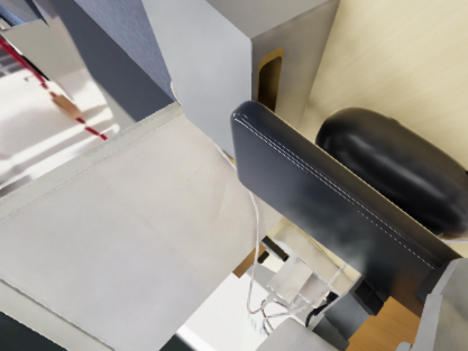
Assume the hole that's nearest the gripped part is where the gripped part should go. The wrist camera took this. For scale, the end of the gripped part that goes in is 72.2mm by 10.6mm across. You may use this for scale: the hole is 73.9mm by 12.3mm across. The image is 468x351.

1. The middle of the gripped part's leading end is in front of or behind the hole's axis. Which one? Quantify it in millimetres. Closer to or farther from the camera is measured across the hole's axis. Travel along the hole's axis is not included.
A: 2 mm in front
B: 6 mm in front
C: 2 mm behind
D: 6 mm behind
B
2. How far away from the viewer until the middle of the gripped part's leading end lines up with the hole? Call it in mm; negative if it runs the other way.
6
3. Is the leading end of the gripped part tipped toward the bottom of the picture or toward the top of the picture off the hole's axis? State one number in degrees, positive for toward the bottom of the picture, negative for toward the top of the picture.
4
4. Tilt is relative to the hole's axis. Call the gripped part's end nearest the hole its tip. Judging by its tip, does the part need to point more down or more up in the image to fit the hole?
up
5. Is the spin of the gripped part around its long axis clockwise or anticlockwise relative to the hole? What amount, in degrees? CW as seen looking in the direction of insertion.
0 degrees
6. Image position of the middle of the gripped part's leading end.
[239, 146]
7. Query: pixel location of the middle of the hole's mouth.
[265, 116]
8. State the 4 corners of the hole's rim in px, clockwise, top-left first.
[259, 67], [282, 53], [269, 144], [255, 155]
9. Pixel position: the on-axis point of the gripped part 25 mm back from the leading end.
[281, 177]
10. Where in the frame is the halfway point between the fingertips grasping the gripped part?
[412, 275]
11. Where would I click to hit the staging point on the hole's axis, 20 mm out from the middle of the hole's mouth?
[295, 142]
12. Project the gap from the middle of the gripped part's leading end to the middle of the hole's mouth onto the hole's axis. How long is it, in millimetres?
3 mm
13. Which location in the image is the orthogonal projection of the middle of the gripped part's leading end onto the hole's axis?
[270, 120]
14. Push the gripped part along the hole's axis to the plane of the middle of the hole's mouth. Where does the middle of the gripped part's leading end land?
[234, 142]
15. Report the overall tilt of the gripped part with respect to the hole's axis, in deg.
4
